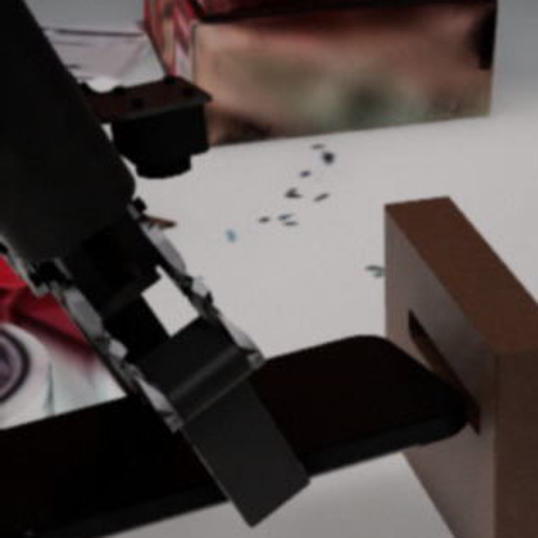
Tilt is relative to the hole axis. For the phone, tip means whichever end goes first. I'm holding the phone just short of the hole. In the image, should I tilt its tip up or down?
Down
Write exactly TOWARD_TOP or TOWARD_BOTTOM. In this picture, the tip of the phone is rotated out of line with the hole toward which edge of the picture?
TOWARD_TOP
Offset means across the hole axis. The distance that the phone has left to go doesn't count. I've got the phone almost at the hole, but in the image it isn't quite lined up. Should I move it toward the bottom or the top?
top
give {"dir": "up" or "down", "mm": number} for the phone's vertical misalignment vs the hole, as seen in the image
{"dir": "down", "mm": 1.4}
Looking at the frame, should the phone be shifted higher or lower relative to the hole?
Higher
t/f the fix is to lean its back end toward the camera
false
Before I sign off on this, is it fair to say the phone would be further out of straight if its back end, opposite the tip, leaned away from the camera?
No
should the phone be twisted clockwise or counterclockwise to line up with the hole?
clockwise
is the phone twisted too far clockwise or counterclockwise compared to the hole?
counterclockwise
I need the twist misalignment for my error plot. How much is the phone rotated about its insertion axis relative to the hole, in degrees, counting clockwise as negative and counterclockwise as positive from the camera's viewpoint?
5°
